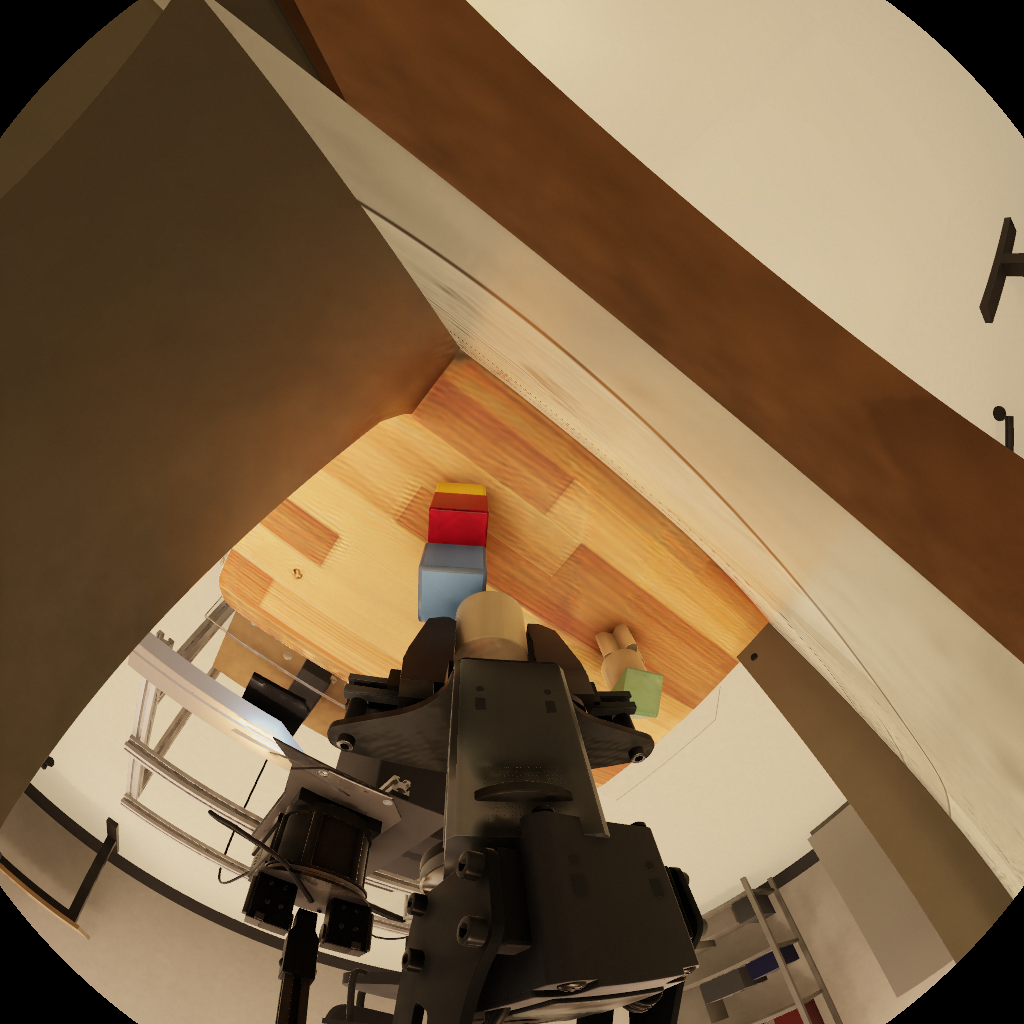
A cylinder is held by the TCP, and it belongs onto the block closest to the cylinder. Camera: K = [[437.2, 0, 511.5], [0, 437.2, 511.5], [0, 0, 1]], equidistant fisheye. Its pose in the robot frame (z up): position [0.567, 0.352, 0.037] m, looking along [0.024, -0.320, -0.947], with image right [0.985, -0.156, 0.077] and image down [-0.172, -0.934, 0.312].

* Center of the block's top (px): (451, 598)
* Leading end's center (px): (489, 617)
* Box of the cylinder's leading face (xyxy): [456, 590, 523, 641]
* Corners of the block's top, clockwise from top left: (418, 566), (487, 571), (482, 627), (417, 623)
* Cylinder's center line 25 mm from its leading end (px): (490, 657)
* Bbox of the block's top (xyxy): [417, 566, 487, 627]
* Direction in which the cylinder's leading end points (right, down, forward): [-0.06, -0.44, 0.90]
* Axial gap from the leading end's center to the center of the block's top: 8.3 mm
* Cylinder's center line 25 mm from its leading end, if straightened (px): (491, 651)
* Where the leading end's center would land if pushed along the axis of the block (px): (489, 607)
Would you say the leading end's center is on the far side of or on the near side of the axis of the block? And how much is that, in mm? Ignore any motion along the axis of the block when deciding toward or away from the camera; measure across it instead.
Far side, 4.4 mm
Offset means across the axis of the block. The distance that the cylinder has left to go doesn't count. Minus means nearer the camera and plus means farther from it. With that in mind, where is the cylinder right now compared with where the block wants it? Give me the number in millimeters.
+4.4 mm
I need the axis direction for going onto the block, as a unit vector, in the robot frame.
[0.00, 0.00, -1.00]
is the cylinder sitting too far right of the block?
yes
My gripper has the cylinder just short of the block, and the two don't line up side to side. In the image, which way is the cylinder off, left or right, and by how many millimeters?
Right, 17.0 mm
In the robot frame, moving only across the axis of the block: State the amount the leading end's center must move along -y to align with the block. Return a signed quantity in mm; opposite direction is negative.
-7.8
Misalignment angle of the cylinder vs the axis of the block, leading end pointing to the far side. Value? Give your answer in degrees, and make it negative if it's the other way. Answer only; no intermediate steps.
-8
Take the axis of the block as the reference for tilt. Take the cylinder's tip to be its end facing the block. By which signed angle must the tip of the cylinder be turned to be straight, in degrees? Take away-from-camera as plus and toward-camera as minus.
+8°
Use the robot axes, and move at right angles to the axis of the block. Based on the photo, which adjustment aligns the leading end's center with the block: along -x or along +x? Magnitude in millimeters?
-x, 15.7 mm
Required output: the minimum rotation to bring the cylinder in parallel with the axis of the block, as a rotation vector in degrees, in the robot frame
[-7, 2, 0]
